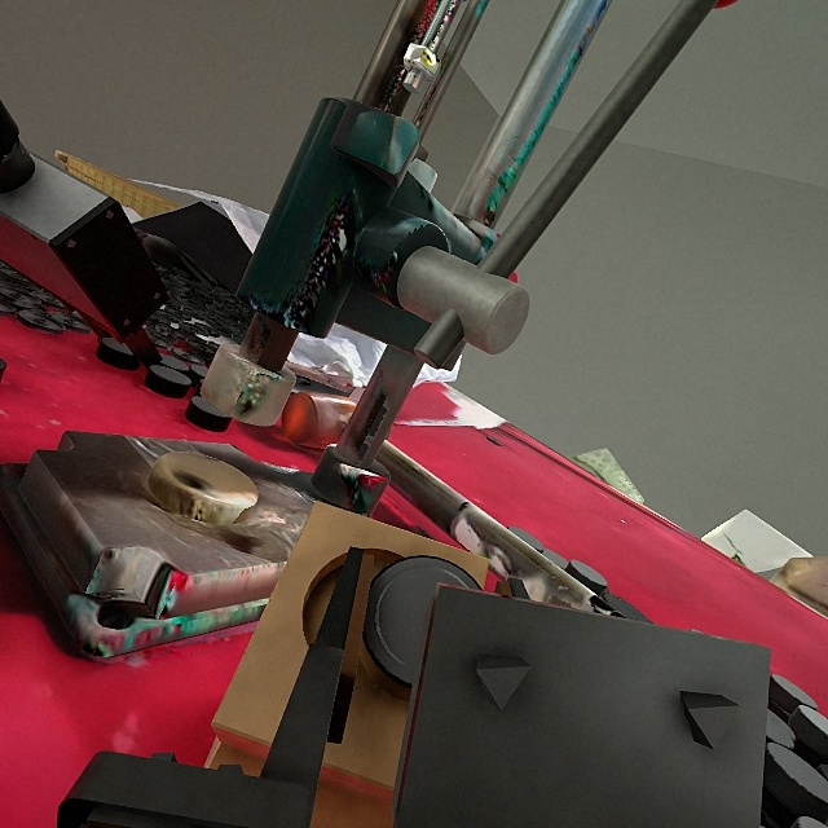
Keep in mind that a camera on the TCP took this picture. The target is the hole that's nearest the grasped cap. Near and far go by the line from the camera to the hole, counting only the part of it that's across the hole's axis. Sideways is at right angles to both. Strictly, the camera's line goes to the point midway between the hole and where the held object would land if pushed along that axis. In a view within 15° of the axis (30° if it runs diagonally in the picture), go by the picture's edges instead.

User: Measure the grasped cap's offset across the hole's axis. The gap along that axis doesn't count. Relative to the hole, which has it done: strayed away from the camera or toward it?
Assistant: toward
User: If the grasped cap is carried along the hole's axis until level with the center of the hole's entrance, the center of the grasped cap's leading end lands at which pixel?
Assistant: (418, 637)
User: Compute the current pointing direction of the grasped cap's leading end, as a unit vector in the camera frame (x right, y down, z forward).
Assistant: [-0.16, 0.64, 0.75]
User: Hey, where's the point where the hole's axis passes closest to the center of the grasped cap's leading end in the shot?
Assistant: (372, 611)
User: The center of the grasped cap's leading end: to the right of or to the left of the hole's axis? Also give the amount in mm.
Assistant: 14 mm right
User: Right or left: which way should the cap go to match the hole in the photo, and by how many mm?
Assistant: Left, 14 mm
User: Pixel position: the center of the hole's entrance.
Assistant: (372, 612)
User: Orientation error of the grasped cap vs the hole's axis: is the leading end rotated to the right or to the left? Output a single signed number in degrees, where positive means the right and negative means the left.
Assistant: 1
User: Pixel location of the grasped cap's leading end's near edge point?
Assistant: (393, 698)
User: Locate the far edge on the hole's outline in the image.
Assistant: (399, 554)
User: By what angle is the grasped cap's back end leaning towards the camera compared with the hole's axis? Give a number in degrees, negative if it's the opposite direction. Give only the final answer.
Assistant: -1
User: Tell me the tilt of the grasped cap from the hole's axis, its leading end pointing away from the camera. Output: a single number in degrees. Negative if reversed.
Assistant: -1
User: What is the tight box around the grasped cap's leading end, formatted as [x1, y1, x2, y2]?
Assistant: [356, 576, 479, 704]
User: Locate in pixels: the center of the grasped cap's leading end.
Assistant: (418, 636)
